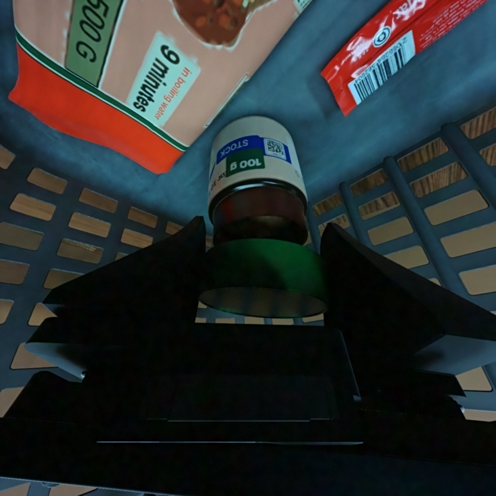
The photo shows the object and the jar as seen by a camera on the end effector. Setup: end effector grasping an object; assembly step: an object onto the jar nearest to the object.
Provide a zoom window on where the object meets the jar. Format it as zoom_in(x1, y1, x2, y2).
zoom_in(130, 160, 350, 380)
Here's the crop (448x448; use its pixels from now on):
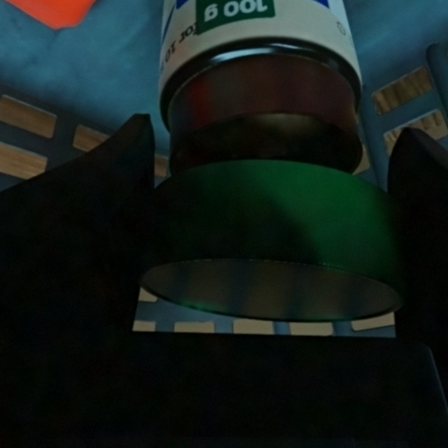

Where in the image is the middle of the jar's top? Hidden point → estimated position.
(265, 167)

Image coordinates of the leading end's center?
(271, 220)

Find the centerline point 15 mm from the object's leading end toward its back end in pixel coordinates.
(268, 275)

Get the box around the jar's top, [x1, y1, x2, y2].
[169, 109, 363, 206]

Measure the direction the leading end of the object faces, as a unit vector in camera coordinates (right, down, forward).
[0.09, -0.88, 0.46]

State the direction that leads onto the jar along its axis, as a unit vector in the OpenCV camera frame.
[-0.05, -0.89, 0.46]

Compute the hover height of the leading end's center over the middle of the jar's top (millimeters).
21.0

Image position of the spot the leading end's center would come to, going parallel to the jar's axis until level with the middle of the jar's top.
(265, 154)

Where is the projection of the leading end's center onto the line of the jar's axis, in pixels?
(271, 231)

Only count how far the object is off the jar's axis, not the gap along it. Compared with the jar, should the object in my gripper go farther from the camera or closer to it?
It should go farther from the camera.

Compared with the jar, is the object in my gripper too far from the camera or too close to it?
It's too close to the camera.

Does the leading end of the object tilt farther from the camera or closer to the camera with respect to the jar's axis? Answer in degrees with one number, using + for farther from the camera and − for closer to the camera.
1

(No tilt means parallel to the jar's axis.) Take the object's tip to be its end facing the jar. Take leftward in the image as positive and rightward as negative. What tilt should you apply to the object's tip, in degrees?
8°

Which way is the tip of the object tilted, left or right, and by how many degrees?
Right, 8 degrees
